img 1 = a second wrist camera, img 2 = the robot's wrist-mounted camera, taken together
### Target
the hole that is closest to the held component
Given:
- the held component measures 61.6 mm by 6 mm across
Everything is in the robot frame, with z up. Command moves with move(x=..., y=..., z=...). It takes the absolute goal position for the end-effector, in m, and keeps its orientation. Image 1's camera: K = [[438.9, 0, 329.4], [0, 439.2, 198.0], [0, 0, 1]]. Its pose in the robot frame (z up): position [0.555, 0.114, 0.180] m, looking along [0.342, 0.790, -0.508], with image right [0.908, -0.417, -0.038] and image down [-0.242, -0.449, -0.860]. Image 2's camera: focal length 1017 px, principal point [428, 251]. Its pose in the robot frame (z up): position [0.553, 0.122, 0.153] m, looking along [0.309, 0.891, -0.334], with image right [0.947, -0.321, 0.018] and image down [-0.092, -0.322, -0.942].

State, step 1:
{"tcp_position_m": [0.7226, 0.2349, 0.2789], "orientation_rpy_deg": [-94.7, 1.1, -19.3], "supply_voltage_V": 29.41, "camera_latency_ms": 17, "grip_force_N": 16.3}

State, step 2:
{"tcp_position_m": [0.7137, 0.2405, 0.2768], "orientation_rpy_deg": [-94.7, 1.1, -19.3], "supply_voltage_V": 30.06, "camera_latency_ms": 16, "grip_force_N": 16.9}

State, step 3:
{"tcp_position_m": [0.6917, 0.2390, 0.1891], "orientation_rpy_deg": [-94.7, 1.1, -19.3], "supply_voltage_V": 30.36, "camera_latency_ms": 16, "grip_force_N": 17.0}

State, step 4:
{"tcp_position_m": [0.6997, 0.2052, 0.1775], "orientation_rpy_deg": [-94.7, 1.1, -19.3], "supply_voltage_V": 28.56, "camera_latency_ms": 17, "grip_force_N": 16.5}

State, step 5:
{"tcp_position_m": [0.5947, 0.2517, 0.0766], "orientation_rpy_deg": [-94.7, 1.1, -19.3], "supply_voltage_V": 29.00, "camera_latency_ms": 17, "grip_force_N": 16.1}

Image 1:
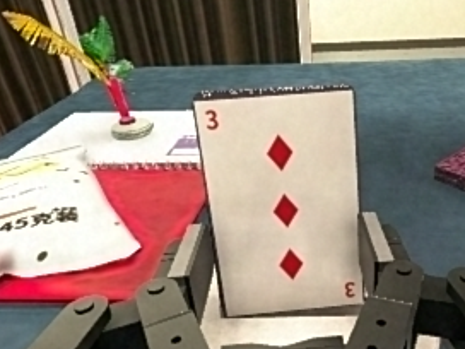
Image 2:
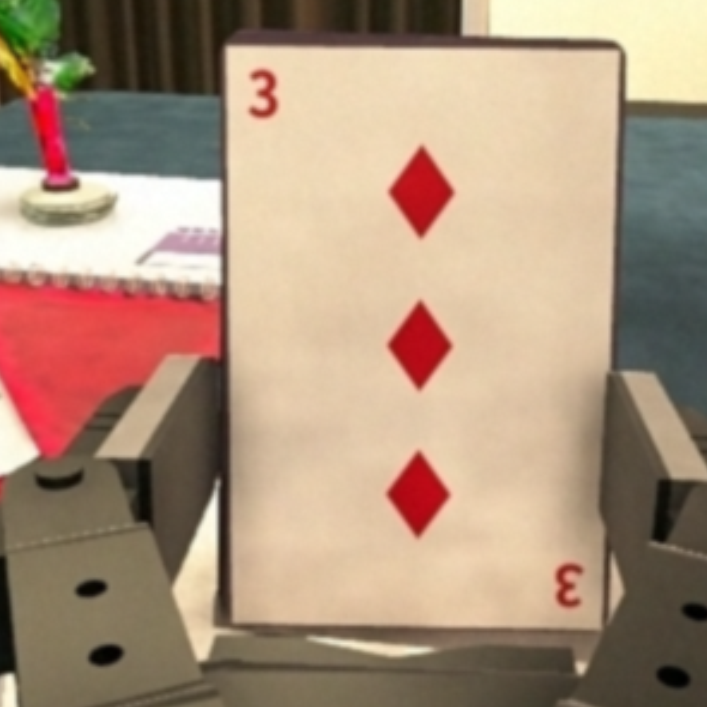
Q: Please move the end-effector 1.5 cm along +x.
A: move(x=0.6097, y=0.2517, z=0.0766)

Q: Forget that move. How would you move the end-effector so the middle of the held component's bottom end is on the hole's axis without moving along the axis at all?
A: move(x=0.5946, y=0.2520, z=0.0766)
